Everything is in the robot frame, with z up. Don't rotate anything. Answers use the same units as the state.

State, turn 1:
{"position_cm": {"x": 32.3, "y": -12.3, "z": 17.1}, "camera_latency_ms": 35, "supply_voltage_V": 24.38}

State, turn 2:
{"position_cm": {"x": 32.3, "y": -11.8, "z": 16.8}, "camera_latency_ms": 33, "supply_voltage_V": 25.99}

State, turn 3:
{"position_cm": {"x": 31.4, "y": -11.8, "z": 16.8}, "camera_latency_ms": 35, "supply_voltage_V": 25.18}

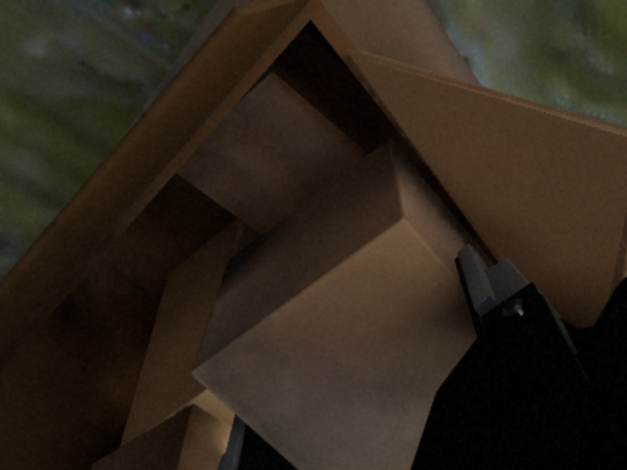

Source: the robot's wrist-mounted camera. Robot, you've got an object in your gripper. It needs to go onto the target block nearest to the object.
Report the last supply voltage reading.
25.18 V

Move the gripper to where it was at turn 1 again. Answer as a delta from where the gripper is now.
{"x": 0.9, "y": -0.5, "z": 0.3}

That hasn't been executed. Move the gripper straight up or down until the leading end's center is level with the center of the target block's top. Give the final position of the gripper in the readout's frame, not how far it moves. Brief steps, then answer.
Now at {"x": 31.4, "y": -11.8, "z": 16.8}
Move by {"x": 0.0, "y": 0.0, "z": -6.4}
x: 31.4 + 0.0 = 31.4
y: -11.8 + 0.0 = -11.8
z: 16.8 - 6.4 = 10.4
Answer: {"x": 31.4, "y": -11.8, "z": 10.4}
